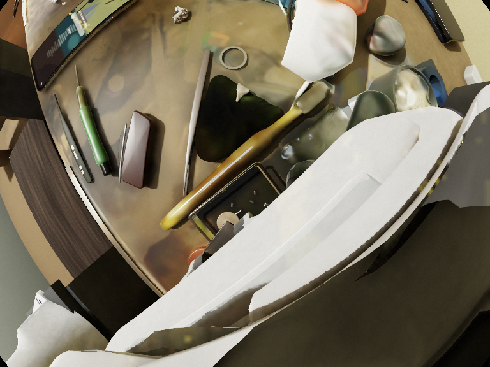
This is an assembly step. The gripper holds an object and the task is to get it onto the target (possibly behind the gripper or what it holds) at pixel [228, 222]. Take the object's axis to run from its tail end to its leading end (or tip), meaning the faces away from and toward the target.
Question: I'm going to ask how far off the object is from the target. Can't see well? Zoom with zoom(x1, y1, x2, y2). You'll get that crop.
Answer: zoom(180, 210, 280, 310)
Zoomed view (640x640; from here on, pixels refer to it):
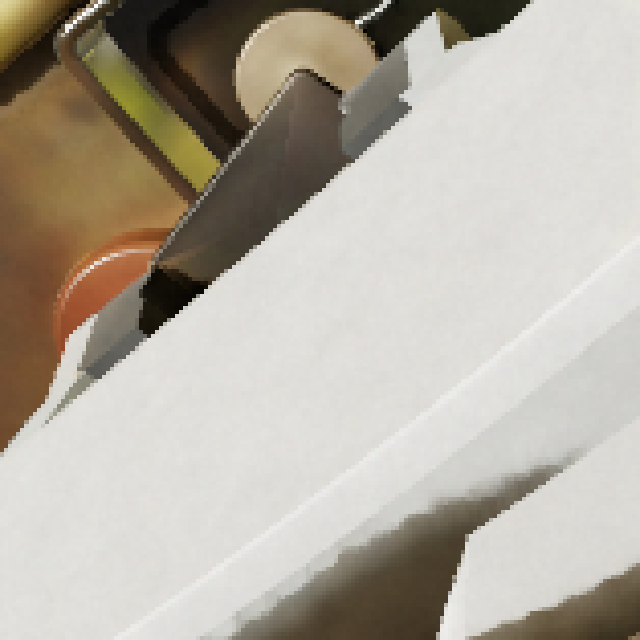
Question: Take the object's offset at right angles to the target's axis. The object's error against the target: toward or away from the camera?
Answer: Away
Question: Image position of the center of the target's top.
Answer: (308, 81)
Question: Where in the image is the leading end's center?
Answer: (276, 200)
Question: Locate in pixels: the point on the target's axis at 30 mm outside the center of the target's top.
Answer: (301, 167)
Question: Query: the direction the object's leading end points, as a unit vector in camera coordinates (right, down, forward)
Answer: [-0.07, -0.16, 0.99]
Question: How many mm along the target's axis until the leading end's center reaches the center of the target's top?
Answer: 33.4 mm
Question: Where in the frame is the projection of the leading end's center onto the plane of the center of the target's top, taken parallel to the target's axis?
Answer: (288, 98)
